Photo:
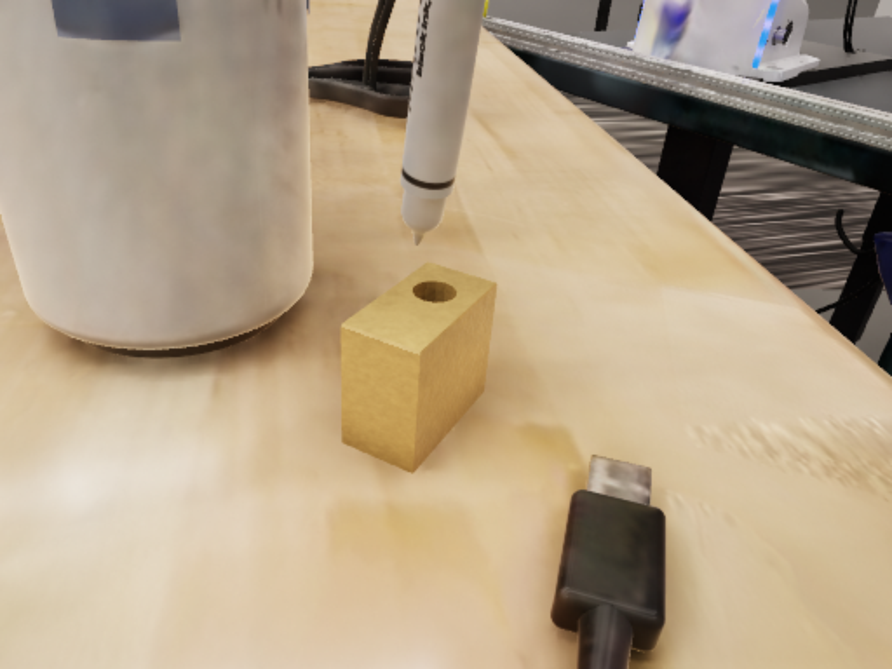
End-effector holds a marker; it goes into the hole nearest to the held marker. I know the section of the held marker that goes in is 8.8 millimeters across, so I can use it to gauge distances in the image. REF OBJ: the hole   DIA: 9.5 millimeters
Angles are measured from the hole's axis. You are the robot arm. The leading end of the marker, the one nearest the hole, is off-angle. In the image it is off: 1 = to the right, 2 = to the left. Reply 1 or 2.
2

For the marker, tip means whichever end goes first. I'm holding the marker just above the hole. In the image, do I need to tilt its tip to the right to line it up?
Yes

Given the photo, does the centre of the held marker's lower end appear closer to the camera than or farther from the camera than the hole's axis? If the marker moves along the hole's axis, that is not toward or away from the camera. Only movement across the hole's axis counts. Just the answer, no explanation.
Farther

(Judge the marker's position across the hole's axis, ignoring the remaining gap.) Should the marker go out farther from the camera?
No

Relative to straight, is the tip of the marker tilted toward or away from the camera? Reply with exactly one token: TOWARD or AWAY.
AWAY

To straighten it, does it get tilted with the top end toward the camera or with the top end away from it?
Top away

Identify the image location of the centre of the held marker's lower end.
(416, 244)

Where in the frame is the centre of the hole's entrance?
(434, 291)

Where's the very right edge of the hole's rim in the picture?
(457, 293)

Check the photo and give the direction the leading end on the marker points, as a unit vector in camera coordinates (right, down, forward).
[-0.16, 0.70, 0.69]

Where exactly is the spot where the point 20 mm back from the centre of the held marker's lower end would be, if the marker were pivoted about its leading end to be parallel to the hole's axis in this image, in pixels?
(421, 150)

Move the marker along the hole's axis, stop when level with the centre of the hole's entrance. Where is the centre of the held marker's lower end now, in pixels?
(415, 278)
